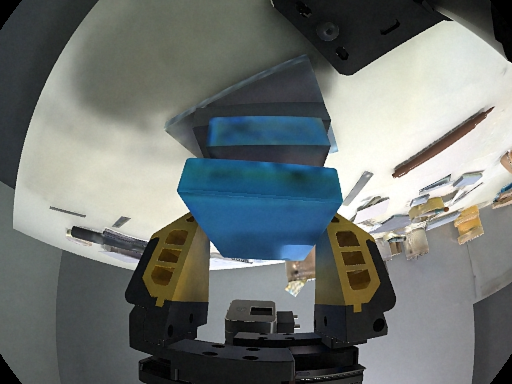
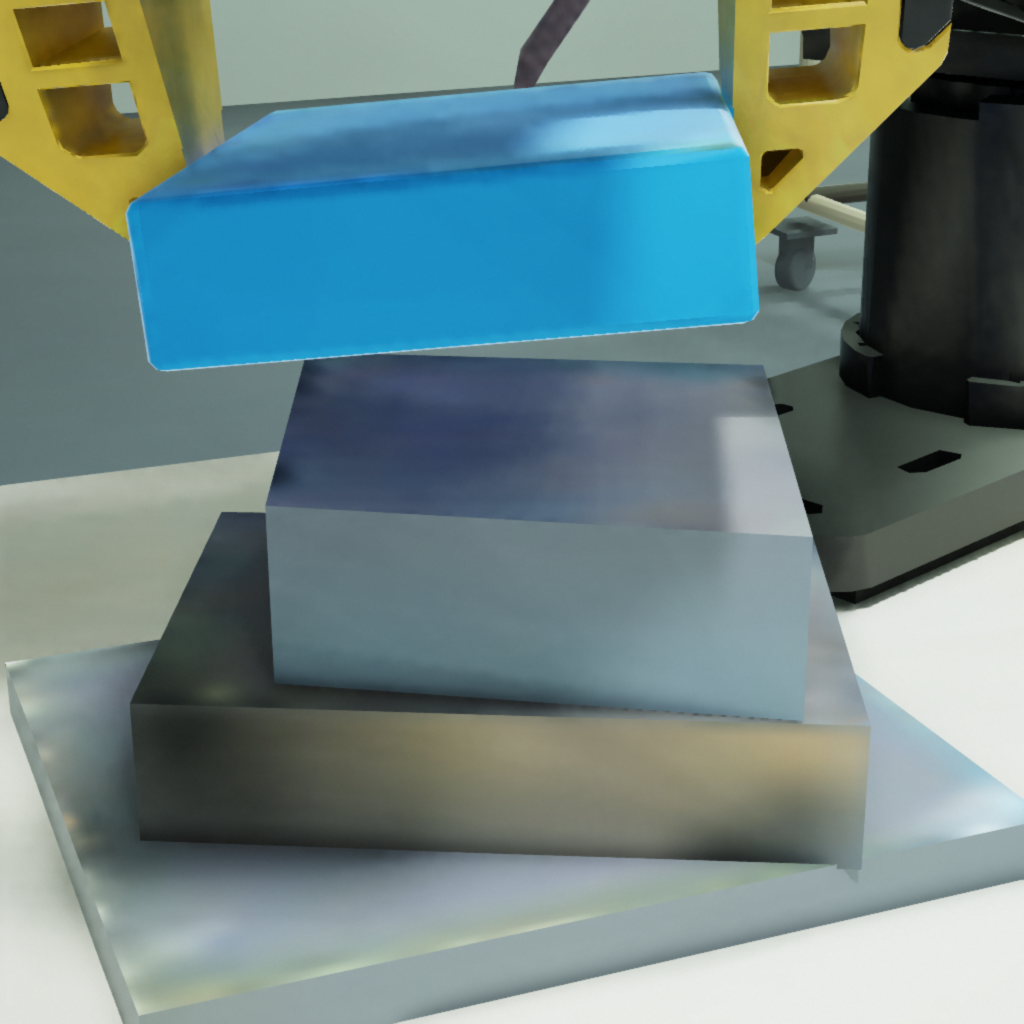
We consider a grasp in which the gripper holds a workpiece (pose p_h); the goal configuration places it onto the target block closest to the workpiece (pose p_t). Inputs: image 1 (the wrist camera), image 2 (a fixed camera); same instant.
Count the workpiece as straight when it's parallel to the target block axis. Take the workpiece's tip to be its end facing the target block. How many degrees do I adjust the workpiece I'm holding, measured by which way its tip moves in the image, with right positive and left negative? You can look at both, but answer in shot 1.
-5°
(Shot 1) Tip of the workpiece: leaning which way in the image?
Right
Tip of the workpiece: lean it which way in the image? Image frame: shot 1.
Left
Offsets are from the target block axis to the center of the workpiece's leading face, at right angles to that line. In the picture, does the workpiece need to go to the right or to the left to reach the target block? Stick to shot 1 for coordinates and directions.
It needs to go to the right.
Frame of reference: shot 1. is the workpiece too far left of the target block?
yes
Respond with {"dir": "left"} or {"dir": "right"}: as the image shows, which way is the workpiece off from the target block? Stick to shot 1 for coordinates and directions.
{"dir": "left"}
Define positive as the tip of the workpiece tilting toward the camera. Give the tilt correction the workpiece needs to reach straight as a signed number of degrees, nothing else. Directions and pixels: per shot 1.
4
